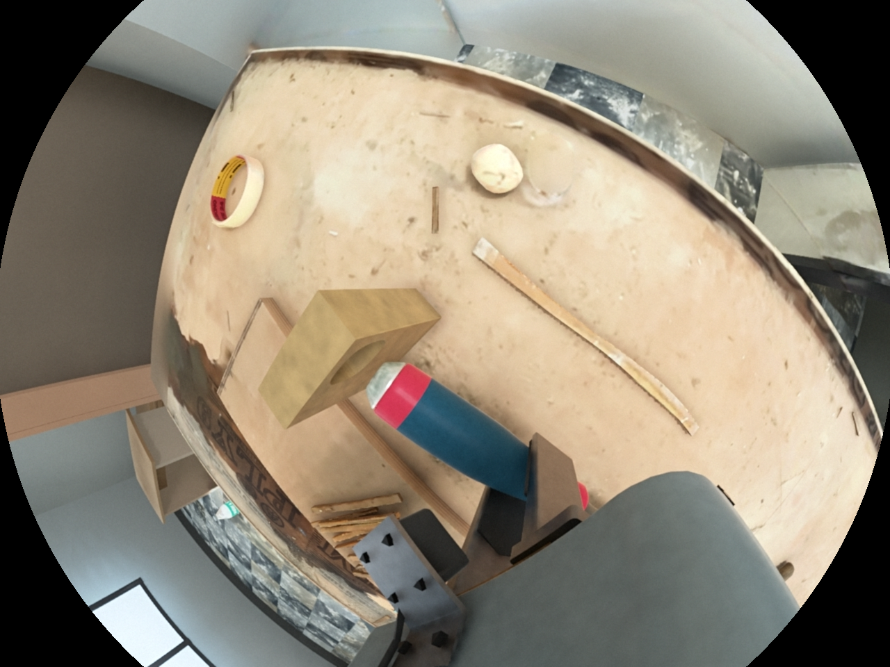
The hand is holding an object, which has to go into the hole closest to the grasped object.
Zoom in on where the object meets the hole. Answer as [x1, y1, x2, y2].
[260, 300, 550, 590]
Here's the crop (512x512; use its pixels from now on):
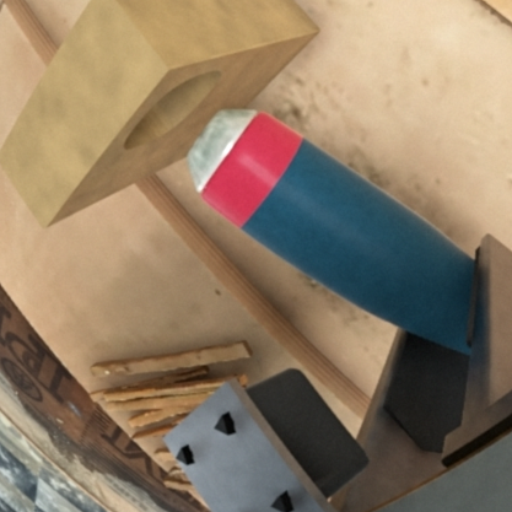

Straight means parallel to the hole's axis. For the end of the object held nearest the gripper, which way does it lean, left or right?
right

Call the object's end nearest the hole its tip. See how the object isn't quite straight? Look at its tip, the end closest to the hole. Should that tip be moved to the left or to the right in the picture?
Right

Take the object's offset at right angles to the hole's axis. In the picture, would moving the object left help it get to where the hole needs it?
Yes

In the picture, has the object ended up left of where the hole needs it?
No

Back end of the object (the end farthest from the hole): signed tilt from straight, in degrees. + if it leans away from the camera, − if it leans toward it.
6°

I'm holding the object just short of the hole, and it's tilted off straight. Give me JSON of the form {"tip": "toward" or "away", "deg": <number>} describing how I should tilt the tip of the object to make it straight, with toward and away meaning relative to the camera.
{"tip": "away", "deg": 6}

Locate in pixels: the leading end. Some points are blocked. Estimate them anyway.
(202, 132)

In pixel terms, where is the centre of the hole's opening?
(173, 110)

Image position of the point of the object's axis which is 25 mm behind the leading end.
(270, 182)

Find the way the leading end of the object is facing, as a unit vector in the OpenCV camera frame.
[-0.81, -0.59, -0.03]

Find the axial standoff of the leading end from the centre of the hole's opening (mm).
10.7

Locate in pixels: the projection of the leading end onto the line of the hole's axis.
(195, 137)

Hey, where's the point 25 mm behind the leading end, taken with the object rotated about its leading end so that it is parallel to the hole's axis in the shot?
(256, 197)

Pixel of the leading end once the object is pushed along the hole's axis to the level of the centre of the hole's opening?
(179, 105)
